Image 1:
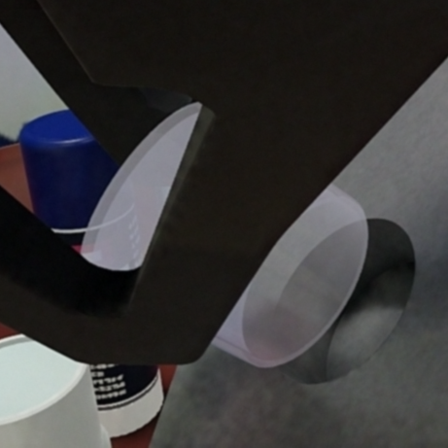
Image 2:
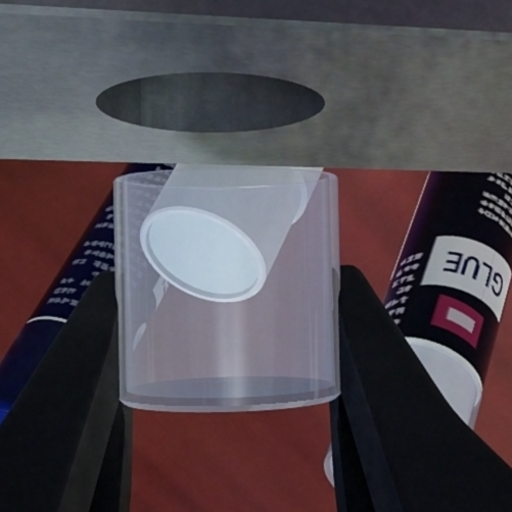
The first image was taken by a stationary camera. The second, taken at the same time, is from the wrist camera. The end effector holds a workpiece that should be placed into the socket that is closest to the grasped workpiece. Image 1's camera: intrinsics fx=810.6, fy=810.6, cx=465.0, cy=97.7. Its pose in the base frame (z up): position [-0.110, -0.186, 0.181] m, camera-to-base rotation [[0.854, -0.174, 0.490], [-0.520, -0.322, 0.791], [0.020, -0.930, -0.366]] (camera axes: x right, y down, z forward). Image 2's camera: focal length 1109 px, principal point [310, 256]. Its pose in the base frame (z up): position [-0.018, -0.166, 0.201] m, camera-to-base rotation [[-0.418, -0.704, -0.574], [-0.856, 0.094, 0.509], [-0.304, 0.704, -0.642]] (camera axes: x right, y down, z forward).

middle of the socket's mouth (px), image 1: [340, 296]
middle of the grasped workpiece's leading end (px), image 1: [300, 276]
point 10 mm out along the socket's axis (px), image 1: [294, 261]
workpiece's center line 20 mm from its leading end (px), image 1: [180, 205]
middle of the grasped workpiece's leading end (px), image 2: [226, 178]
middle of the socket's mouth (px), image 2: [211, 105]
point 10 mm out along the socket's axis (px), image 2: [211, 192]
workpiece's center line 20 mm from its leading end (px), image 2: [230, 355]
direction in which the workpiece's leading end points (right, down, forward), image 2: [-0.02, -1.00, 0.01]
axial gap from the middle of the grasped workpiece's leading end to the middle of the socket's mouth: 8 mm
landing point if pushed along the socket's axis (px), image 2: [225, 105]
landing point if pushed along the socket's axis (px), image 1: [339, 305]
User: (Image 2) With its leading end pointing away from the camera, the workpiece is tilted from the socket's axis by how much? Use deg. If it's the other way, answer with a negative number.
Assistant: -6
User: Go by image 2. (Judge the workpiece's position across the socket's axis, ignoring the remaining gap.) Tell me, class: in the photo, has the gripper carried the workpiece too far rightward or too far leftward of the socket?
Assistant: It has carried it too far rightward.
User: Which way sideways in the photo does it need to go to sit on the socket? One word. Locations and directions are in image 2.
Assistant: left
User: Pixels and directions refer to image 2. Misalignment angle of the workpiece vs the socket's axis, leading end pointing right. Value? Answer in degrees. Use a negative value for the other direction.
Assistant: -1
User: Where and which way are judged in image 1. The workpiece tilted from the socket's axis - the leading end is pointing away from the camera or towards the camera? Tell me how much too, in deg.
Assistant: towards, 4°
